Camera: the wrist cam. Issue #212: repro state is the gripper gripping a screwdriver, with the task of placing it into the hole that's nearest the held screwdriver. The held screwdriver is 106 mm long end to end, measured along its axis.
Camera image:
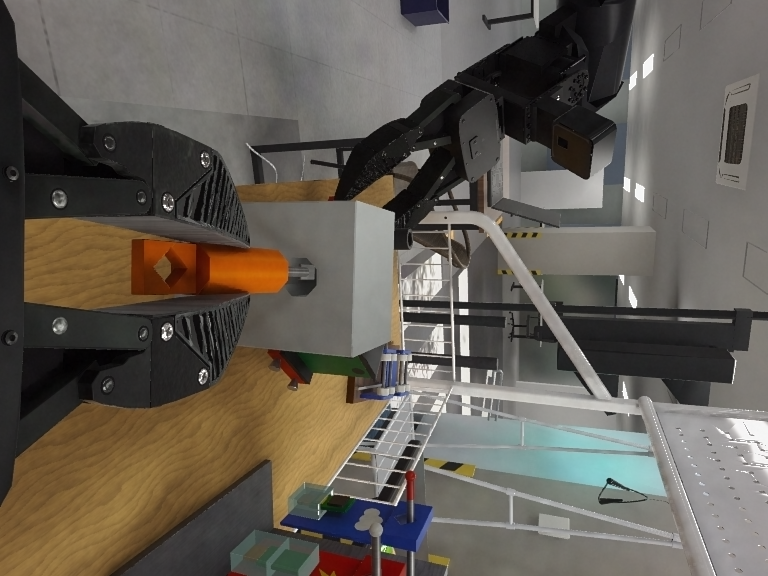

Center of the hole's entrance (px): (299, 277)
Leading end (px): (313, 272)
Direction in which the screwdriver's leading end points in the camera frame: [0.41, -0.01, 0.91]
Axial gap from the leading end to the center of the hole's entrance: 5.2 mm
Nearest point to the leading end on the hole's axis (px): (294, 277)
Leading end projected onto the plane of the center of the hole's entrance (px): (318, 272)
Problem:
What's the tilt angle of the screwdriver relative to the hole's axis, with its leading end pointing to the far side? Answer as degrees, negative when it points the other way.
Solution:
-4
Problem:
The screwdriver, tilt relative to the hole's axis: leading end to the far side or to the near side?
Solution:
Near side
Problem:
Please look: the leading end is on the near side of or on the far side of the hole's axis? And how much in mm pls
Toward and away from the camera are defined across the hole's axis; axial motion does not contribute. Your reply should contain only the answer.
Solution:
11.7 mm to the near side
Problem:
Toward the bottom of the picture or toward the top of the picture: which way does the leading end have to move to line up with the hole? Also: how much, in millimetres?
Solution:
2.2 mm down
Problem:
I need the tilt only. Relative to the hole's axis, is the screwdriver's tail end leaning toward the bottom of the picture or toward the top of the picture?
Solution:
Up
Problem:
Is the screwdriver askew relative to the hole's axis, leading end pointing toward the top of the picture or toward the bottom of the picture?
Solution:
Down
